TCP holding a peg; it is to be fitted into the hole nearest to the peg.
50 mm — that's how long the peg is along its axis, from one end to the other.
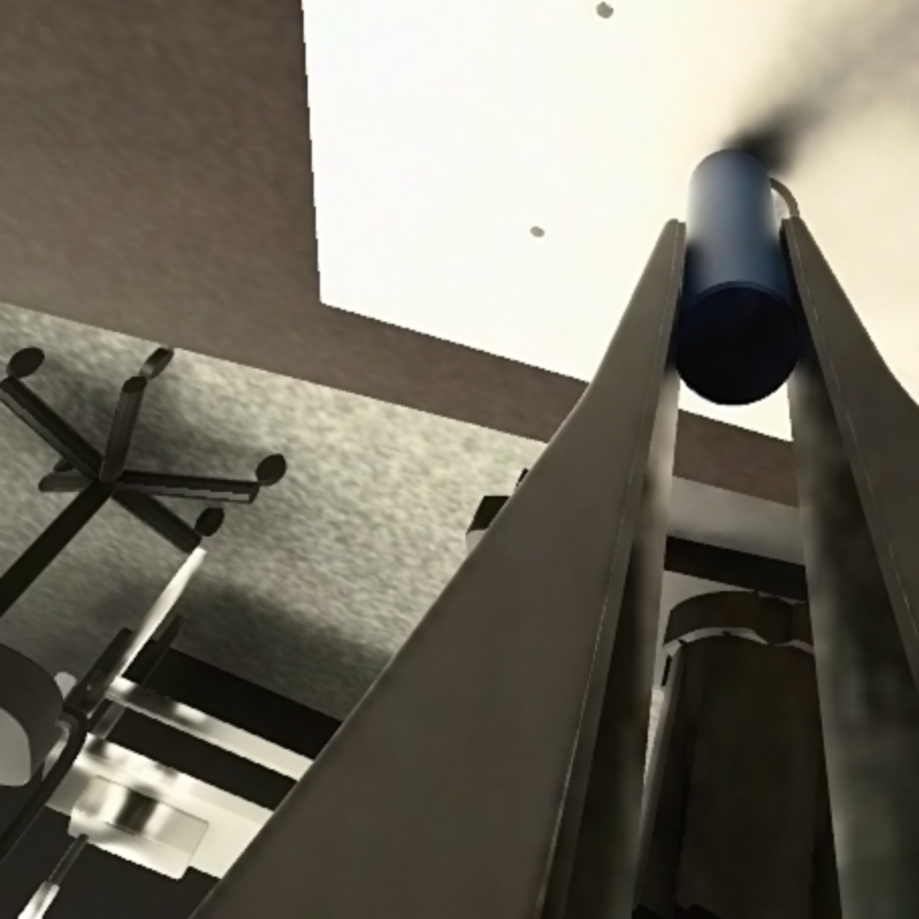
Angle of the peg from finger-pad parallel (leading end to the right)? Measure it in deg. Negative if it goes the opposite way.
0
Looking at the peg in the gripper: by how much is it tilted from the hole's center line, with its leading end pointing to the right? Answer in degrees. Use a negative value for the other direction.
-8
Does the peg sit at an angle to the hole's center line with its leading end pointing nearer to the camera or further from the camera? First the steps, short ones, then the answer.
If it were straight, the peg would be seen about 44° from end-on
It's seen about 21° from end-on
Its tail end leans 44 - 21 = 23° nearer to the camera, so its leading end points further from the camera
Final answer: Further
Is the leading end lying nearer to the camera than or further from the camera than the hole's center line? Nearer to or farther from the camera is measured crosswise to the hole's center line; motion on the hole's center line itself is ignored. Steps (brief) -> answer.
Leading end at [729, 188], hole at [748, 212]
Gap along the axis ≈ 5.0 mm
Pushed straight in, it lands at [734, 170]
Its miss has a component of 36.4 px nearer to the camera
Scale that way ≈ 3.79 px/mm
Offset = 36.4 / 3.79 = 9.6 mm
Final answer: Nearer
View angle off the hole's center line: 45°
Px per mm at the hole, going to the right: 4.9
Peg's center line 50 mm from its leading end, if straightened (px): [652, 462]
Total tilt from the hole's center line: 24°
